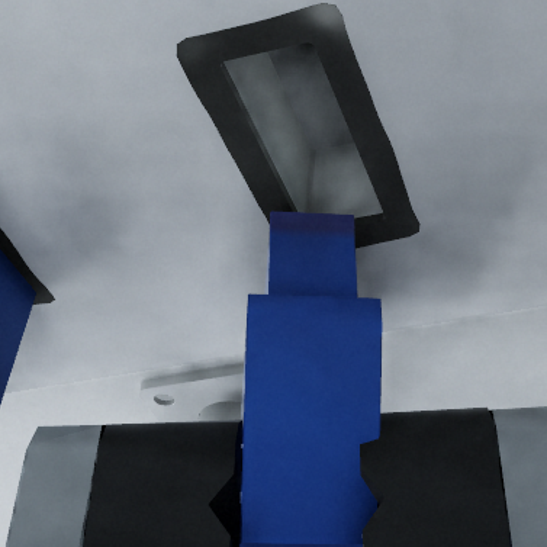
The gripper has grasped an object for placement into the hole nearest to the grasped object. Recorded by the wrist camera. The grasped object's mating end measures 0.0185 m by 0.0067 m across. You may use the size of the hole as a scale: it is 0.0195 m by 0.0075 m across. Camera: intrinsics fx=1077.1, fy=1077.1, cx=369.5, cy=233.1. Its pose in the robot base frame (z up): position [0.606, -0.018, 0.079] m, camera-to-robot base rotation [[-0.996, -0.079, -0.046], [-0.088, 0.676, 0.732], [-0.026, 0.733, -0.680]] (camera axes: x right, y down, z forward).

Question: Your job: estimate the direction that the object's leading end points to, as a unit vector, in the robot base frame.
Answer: [0.07, 0.00, -1.00]

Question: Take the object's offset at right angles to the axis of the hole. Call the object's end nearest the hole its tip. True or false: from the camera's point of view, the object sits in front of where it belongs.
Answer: False

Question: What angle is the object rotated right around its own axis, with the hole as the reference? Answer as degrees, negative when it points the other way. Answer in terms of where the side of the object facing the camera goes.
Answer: 24

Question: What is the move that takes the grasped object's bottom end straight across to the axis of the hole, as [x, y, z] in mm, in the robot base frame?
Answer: [0.4, -13.2, 0.0]

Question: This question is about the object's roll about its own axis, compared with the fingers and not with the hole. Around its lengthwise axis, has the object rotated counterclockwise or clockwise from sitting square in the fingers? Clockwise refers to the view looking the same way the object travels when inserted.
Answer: clockwise

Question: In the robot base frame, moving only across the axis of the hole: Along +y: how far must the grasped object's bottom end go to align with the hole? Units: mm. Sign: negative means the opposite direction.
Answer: -13

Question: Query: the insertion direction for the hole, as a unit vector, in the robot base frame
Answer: [0.00, 0.00, -1.00]

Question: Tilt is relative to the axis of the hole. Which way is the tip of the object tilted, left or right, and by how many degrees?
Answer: Left, 4 degrees

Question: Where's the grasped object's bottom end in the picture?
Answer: [303, 286]

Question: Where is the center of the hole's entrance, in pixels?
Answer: [308, 146]

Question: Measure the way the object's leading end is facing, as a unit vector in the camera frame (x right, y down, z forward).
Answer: [-0.04, -0.74, 0.67]

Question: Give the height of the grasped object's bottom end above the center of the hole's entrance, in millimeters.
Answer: 3

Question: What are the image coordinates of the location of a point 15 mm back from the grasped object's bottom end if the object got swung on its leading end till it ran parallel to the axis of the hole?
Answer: [290, 436]

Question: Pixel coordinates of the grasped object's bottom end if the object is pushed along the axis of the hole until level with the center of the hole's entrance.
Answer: [306, 257]
